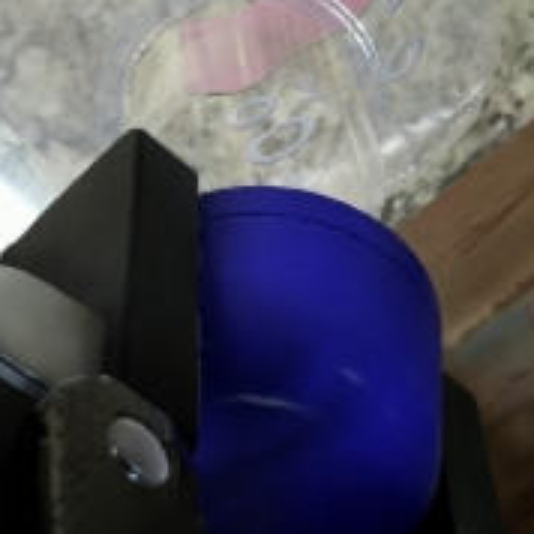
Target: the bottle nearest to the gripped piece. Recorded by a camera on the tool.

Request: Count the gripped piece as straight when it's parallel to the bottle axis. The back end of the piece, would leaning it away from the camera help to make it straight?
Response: No
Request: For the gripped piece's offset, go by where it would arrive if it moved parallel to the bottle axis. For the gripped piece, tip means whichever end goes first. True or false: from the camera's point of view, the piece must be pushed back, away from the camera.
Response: False
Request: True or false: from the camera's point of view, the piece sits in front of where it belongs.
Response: False
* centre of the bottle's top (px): [254, 189]
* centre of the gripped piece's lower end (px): [268, 320]
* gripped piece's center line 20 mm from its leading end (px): [252, 490]
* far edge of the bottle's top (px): [275, 305]
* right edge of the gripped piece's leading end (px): [440, 311]
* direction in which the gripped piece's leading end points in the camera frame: [0.11, -0.54, 0.83]
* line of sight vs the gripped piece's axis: 42°
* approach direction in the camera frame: [-0.03, -0.34, 0.94]
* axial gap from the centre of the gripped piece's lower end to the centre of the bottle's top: 11.9 mm
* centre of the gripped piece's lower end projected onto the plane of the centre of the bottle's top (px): [258, 261]
